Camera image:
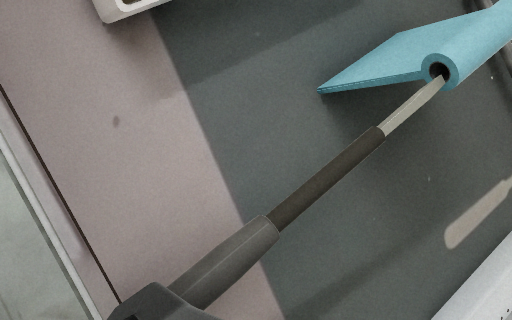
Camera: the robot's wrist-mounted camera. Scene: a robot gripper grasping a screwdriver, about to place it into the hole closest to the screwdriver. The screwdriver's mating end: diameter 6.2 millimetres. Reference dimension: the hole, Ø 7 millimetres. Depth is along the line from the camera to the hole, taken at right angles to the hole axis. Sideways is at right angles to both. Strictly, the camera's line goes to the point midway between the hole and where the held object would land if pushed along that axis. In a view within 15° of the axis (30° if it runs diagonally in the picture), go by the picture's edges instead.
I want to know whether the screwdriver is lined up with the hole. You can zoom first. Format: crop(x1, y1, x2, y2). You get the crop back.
crop(370, 20, 490, 140)
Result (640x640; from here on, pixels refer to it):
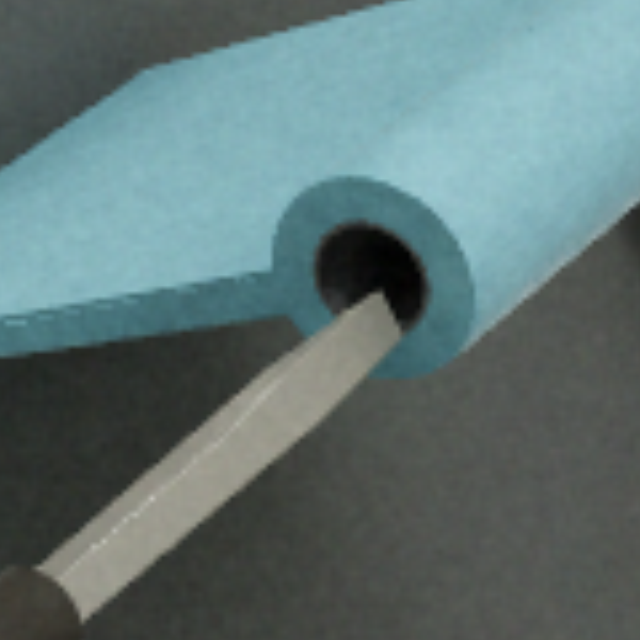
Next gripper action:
Swing the screwdriver's rear end 15° closer to the camera, pivoting on its leading end. Move the screwdriver 2.3 mm up in the image. Then push it straight in.
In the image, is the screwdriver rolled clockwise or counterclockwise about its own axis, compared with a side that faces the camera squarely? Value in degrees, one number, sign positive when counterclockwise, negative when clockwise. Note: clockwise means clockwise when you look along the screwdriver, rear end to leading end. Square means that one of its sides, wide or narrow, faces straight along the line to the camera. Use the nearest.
-26
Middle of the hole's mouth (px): [370, 279]
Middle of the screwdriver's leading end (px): [389, 313]
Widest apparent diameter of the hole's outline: 118 px
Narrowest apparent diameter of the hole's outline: 94 px
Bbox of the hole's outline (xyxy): [317, 226, 424, 332]
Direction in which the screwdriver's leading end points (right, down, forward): [0.76, -0.62, 0.20]
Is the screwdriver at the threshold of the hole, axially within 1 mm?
Yes
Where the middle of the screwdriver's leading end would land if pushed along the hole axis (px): [396, 307]
